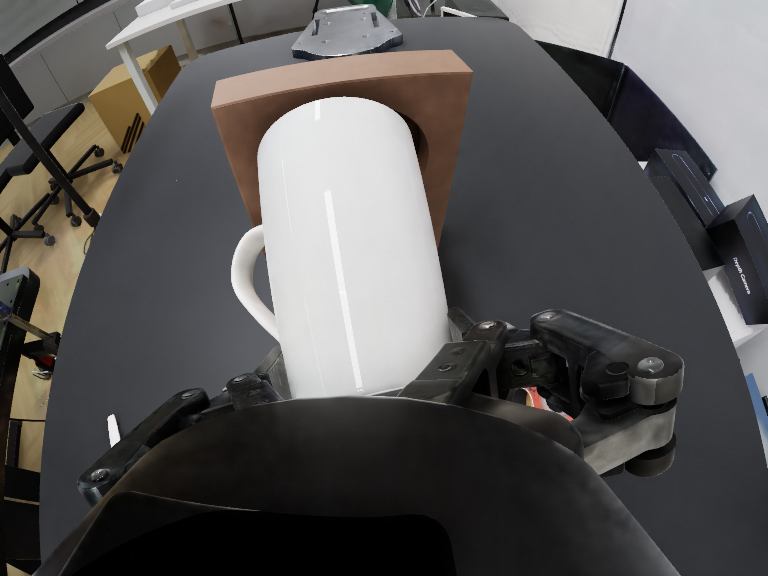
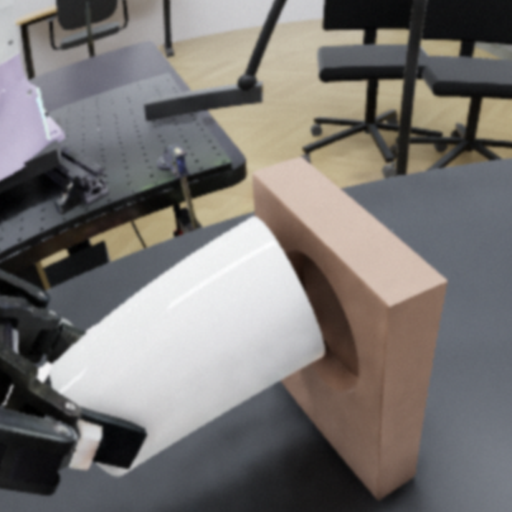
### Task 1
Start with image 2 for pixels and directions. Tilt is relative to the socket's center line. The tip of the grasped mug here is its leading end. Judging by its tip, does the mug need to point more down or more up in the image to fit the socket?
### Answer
down

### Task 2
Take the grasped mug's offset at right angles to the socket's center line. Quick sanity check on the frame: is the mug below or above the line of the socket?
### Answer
Above

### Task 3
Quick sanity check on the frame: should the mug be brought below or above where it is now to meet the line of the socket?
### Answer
Below

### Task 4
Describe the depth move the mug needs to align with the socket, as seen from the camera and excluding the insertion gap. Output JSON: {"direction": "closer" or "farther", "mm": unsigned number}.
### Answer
{"direction": "farther", "mm": 3.3}

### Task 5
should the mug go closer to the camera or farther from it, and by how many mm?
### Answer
farther from the camera, 3.3 mm

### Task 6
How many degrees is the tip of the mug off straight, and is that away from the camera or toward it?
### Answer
10°, toward the camera
